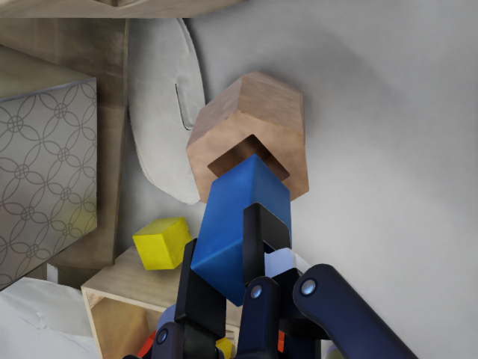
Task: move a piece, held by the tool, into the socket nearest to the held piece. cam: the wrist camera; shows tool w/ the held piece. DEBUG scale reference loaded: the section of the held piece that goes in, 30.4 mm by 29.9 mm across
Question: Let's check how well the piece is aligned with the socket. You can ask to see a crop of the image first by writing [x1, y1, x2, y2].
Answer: [150, 100, 340, 290]
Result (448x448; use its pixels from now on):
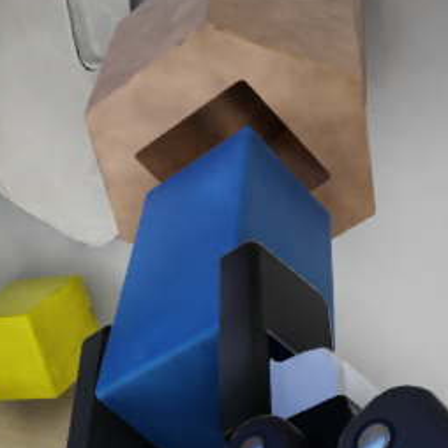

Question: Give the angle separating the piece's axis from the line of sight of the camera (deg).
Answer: 36 degrees

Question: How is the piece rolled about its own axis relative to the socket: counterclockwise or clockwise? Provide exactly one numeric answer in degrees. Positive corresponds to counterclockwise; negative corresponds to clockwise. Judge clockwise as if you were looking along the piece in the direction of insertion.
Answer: 0

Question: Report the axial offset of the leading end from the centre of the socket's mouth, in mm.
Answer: 1.2 mm

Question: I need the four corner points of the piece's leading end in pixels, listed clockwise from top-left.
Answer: [144, 192], [248, 122], [333, 215], [230, 276]

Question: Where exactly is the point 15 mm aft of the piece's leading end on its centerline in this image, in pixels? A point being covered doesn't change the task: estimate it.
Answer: [234, 246]

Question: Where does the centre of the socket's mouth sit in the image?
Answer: [233, 166]

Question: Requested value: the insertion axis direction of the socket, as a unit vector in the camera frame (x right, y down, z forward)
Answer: [0.07, -0.56, 0.82]

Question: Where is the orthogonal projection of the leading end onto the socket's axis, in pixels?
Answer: [232, 169]

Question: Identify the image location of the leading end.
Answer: [238, 204]

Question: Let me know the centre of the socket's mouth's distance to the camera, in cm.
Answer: 19.7 cm

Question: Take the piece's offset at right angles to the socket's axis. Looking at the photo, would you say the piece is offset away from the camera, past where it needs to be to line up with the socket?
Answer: Yes
